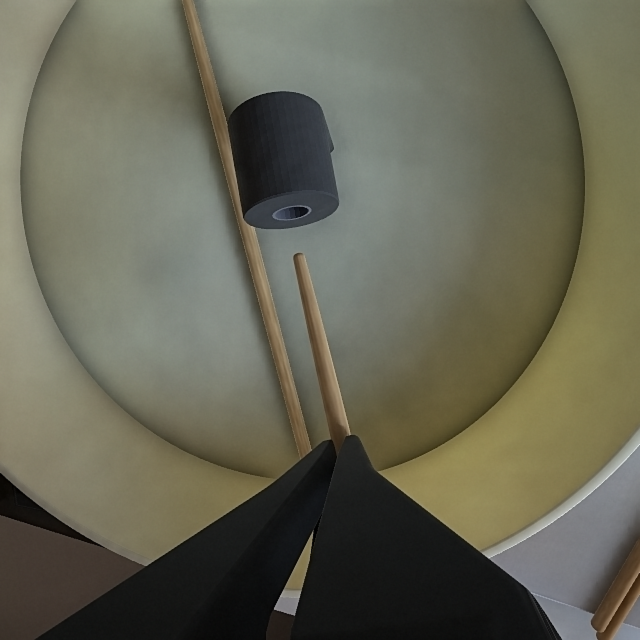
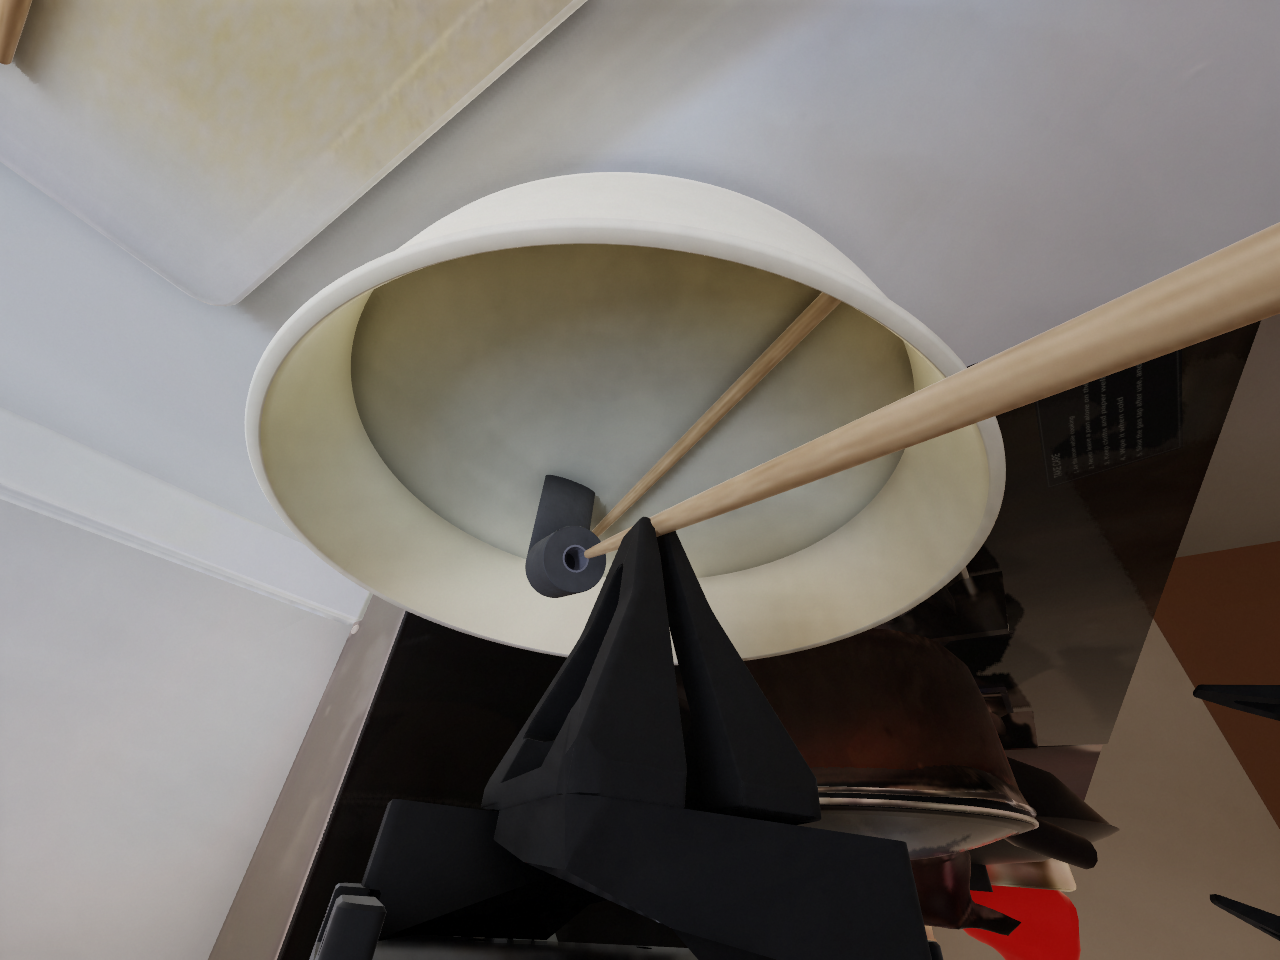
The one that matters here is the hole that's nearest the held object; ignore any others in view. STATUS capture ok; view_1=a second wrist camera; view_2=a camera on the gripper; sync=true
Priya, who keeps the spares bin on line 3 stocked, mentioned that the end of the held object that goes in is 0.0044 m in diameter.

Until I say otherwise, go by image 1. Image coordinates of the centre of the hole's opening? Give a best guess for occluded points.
[292, 213]

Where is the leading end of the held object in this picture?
[297, 253]

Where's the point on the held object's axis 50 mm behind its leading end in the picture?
[336, 416]

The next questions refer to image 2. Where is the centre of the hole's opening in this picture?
[575, 558]

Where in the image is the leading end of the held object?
[587, 554]

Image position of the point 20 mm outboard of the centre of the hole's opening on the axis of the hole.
[593, 551]

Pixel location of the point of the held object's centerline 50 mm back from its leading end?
[633, 535]

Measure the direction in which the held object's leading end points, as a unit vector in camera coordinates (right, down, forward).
[-0.40, 0.26, 0.88]

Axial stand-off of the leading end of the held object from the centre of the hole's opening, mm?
12.5 mm

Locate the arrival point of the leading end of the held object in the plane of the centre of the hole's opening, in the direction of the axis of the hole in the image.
[576, 558]

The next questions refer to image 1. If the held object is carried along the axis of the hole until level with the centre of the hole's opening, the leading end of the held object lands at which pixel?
[290, 213]

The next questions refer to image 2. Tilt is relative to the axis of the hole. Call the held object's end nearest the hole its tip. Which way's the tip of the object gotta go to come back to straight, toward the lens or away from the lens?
Toward

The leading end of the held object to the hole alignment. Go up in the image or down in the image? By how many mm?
up, 0.2 mm

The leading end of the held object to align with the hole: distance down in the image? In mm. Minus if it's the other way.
-0.2
